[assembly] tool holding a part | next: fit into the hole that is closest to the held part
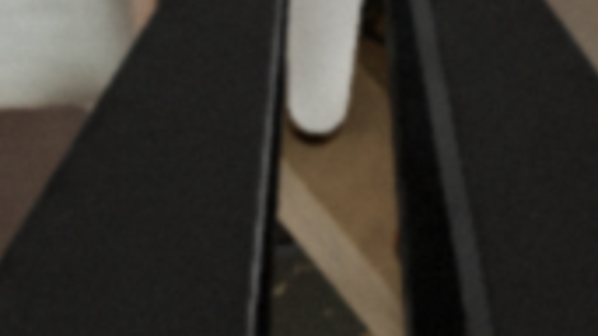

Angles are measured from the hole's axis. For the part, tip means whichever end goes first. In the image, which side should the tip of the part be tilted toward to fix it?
Left

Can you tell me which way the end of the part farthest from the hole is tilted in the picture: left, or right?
Left

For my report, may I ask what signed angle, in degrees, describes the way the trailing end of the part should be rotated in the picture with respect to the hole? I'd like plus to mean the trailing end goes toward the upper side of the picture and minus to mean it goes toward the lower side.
-3°

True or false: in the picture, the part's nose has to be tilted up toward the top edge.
True
